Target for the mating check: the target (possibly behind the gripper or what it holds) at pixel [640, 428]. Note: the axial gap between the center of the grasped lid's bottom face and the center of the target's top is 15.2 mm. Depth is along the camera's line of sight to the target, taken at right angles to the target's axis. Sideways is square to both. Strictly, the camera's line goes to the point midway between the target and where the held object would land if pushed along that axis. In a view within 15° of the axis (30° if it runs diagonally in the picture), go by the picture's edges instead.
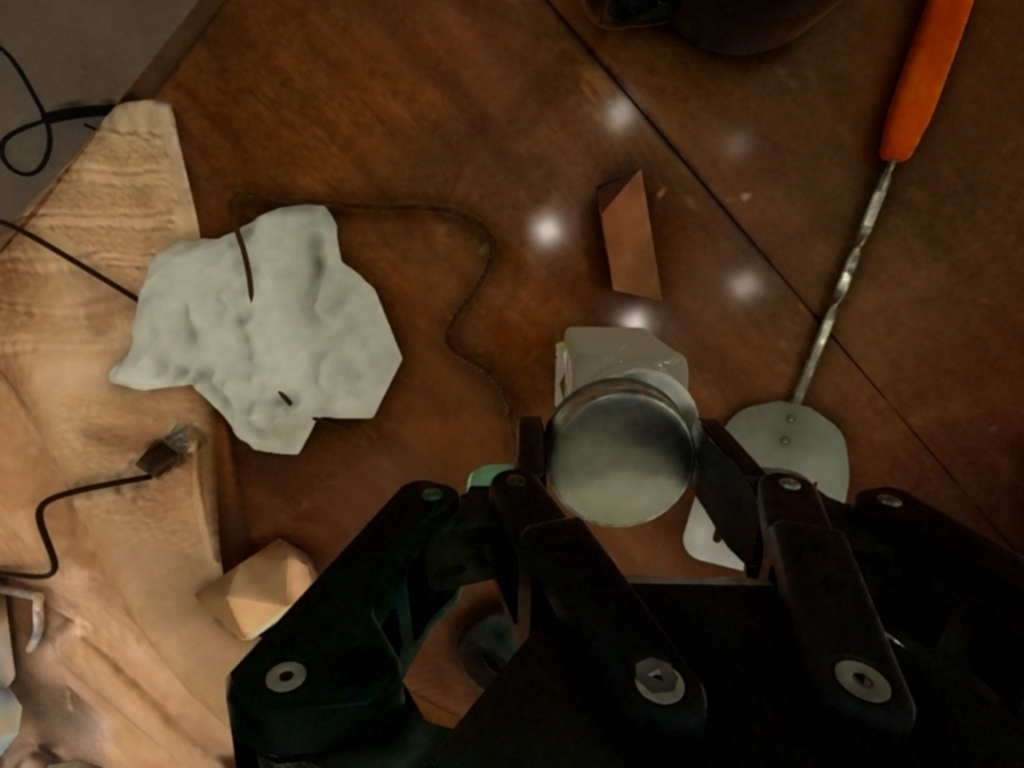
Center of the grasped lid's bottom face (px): (614, 447)
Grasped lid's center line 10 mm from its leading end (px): (620, 460)
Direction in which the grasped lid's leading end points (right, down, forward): [0.01, -0.27, 0.96]
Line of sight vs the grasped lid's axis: 25 deg
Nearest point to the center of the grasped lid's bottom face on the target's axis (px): (649, 444)
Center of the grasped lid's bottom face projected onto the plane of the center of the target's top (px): (607, 431)
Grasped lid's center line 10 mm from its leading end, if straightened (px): (619, 459)
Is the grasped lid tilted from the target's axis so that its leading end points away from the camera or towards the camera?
Towards
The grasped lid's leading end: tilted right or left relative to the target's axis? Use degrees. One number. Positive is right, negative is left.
0
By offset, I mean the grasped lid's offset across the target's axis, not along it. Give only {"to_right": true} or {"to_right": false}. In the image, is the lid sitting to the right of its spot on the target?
{"to_right": false}
